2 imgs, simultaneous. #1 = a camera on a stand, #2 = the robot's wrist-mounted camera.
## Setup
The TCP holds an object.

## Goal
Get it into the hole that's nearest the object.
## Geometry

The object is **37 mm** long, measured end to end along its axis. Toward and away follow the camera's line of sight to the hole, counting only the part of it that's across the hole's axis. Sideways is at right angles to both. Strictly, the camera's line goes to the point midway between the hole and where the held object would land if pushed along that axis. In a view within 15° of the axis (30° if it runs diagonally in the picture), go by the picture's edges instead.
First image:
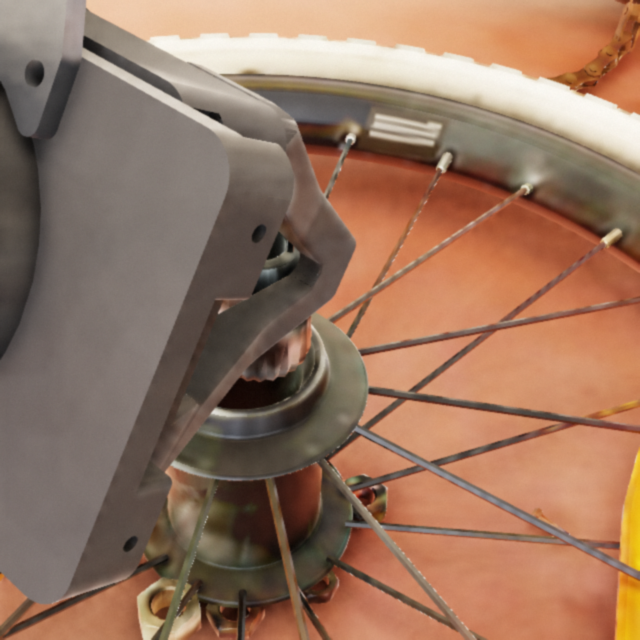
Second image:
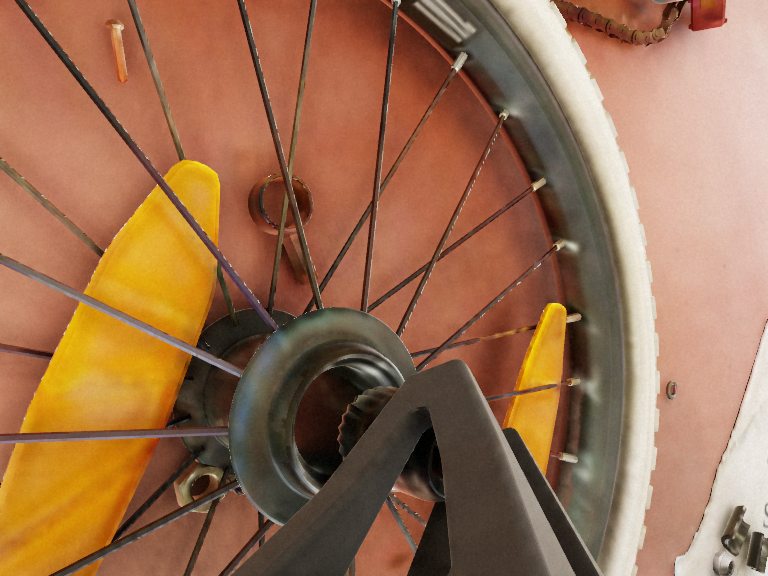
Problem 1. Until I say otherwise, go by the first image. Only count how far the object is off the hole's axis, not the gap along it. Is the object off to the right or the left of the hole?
It's off to the right.
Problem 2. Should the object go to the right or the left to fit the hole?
It should go to the left.
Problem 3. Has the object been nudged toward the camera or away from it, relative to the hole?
Toward it
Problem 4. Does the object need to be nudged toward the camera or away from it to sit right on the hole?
Away from it
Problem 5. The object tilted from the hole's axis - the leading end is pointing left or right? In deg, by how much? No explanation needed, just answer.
0°
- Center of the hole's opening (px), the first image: (242, 352)
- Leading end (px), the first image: (258, 349)
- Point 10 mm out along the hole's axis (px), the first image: (241, 320)
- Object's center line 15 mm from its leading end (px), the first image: (258, 299)
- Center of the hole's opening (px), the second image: (355, 424)
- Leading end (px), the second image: (373, 431)
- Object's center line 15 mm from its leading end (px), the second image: (410, 443)
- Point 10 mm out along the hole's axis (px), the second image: (377, 431)
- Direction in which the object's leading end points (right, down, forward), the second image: [-0.59, 0.03, 0.80]
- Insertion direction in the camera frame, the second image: [-0.59, 0.02, 0.81]
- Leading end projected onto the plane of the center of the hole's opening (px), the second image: (366, 429)
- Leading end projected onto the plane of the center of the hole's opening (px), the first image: (258, 358)
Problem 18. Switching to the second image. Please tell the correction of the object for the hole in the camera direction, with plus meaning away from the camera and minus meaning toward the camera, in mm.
-4 mm
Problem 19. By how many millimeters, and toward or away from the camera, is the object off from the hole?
4 mm away from the camera.
